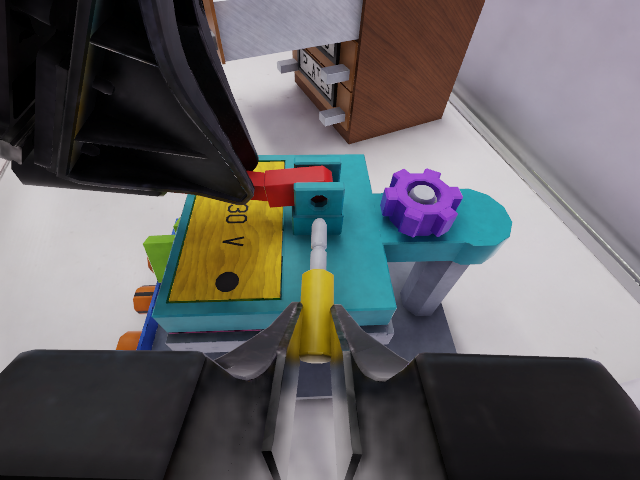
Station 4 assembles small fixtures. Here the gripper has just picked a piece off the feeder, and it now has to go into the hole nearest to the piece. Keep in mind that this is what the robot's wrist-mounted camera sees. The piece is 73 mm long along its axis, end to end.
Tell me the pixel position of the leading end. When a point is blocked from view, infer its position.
(319, 220)
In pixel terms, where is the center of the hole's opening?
(319, 203)
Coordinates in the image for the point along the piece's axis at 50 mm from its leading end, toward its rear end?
(317, 307)
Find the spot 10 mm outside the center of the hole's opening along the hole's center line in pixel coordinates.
(319, 216)
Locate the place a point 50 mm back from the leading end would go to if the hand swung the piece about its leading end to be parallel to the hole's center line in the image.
(323, 305)
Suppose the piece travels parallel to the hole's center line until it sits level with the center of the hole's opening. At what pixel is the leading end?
(318, 204)
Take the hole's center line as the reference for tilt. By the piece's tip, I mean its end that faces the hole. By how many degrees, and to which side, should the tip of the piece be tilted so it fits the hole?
3° to the left
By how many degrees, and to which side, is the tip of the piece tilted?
3° to the right
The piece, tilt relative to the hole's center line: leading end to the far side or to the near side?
near side
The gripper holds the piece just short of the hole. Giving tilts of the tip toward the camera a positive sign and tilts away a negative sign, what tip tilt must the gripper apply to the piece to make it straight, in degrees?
-3°
